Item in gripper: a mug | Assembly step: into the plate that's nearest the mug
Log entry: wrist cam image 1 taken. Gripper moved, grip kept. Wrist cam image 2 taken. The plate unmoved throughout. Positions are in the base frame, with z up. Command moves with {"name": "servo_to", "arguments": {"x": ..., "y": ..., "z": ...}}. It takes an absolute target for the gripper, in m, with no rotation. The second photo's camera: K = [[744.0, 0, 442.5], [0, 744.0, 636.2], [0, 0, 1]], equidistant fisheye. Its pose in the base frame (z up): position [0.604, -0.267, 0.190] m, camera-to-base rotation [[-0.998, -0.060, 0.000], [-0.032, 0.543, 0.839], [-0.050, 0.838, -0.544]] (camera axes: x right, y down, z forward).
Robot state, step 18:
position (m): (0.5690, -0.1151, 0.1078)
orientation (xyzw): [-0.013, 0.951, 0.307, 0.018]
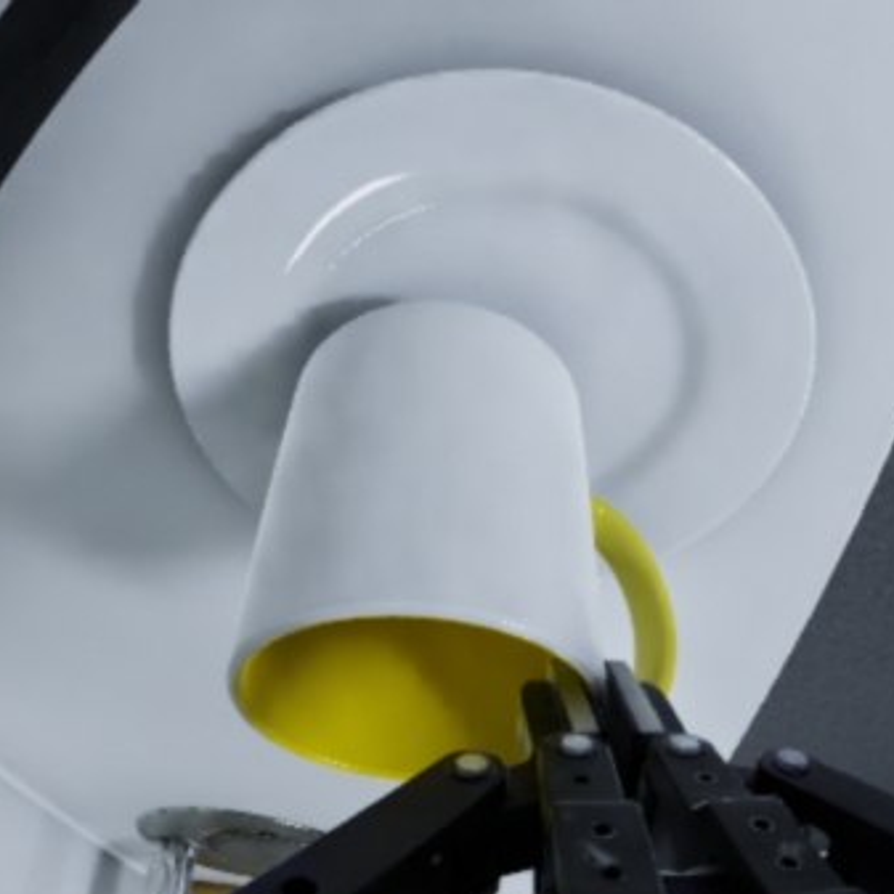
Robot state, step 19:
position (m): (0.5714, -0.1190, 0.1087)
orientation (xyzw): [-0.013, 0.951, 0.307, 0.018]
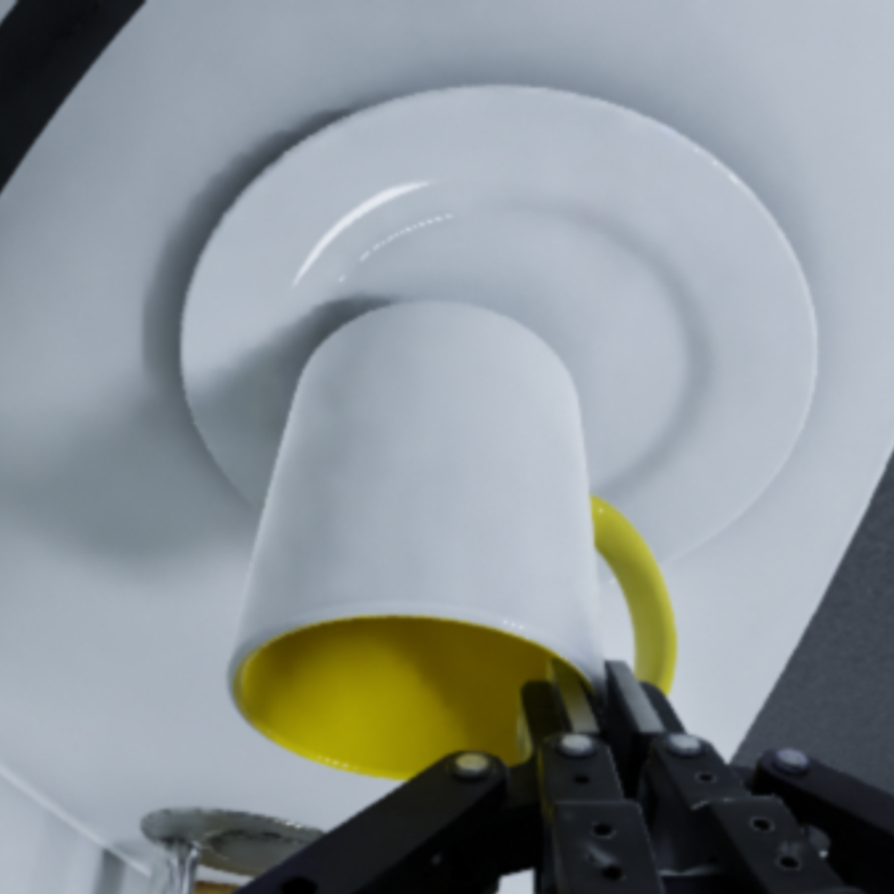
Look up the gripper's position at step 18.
(0.5690, -0.1151, 0.1078)

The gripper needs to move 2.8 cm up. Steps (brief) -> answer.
Now at (0.5714, -0.1190, 0.1087)
Move by (0.0000, 0.0000, 0.0280)
x: 0.5714 + 0.0000 = 0.5714
y: -0.1190 + 0.0000 = -0.1190
z: 0.1087 + 0.0280 = 0.1367
Answer: {"name": "servo_to", "arguments": {"x": 0.5714, "y": -0.1190, "z": 0.1367}}
